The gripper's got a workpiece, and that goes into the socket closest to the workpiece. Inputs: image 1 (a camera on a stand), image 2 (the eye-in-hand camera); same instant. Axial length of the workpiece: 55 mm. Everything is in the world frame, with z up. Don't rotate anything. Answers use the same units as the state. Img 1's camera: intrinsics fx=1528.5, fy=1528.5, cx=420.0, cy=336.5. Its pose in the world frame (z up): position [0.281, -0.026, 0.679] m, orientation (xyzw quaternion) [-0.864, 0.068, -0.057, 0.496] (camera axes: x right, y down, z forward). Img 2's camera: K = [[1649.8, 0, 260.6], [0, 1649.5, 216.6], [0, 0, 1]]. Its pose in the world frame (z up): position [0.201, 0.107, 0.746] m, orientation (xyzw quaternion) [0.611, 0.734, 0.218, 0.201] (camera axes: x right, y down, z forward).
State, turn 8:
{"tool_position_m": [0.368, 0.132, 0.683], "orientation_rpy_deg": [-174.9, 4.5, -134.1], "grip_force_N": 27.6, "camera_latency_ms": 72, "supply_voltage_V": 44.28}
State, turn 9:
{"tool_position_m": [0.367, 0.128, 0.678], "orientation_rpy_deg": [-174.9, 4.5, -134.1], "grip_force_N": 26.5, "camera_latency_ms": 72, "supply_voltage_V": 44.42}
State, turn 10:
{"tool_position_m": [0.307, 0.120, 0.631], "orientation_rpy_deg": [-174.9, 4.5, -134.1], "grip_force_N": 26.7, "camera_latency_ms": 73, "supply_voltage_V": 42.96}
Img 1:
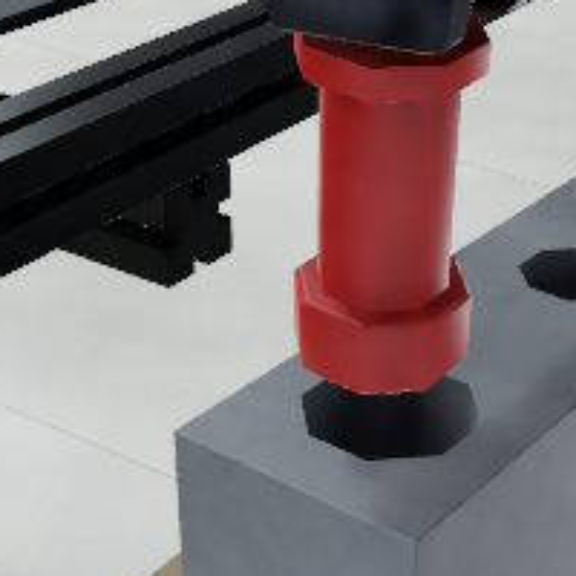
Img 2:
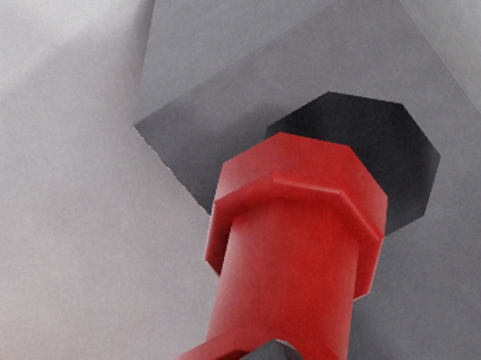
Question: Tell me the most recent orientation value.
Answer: [-174.9, 4.5, -134.1]
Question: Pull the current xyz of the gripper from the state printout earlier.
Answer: [0.307, 0.120, 0.631]
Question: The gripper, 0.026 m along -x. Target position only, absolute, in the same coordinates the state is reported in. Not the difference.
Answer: [0.281, 0.120, 0.631]
